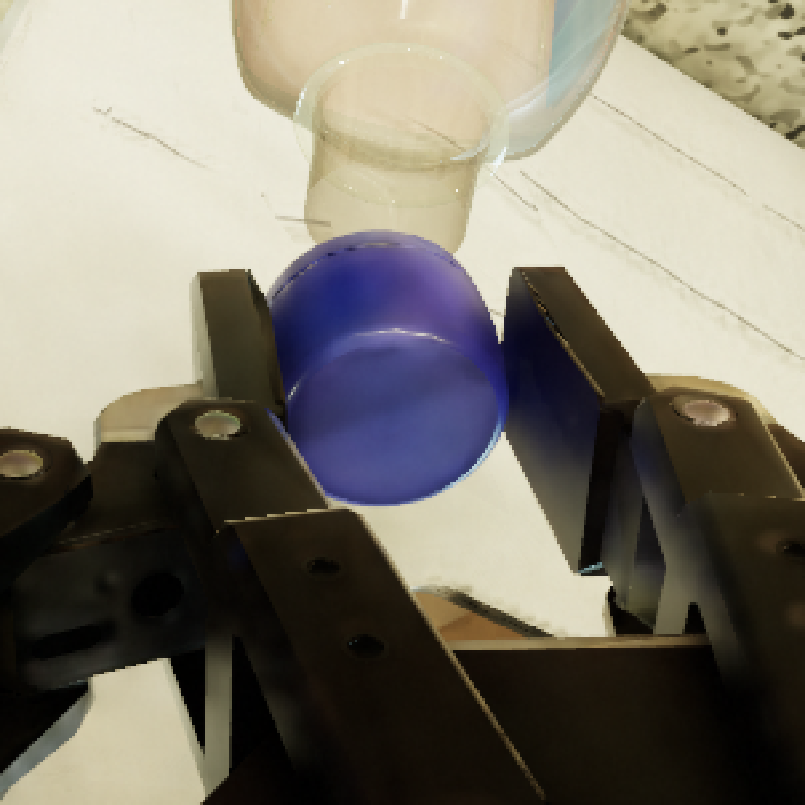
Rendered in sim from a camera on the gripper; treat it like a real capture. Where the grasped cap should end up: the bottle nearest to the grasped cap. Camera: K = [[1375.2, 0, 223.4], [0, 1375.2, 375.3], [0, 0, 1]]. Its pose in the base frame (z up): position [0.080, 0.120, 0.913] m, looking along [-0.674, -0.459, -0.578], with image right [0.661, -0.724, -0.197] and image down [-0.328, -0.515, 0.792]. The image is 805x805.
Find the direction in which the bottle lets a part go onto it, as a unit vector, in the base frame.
[0.00, 0.00, -1.00]

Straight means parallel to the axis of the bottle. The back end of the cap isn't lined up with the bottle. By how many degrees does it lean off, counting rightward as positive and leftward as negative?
+14°

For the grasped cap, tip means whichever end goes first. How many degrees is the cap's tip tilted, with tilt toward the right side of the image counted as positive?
-14°
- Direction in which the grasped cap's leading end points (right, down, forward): [-0.06, -0.60, 0.80]
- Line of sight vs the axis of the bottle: 47°
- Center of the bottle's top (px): [384, 221]

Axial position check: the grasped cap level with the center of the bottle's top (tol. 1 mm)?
No
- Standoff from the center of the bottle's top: 18.4 mm

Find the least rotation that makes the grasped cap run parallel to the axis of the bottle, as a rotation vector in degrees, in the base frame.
[1, -22, 0]
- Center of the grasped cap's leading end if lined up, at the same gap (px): [366, 322]
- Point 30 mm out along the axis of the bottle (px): [353, 392]
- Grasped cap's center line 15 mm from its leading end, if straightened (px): [351, 414]

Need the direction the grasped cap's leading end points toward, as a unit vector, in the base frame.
[-0.38, -0.02, -0.93]

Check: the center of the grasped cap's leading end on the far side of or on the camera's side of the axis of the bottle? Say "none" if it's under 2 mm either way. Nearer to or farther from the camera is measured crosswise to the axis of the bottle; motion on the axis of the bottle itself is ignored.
none

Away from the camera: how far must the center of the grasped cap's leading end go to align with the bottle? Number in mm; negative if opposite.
0.0
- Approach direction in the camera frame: [0.20, -0.79, 0.58]
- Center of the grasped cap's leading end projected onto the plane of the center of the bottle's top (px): [385, 222]

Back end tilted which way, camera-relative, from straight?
Toward the camera.

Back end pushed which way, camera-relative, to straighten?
Away from the camera.
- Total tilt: 22°
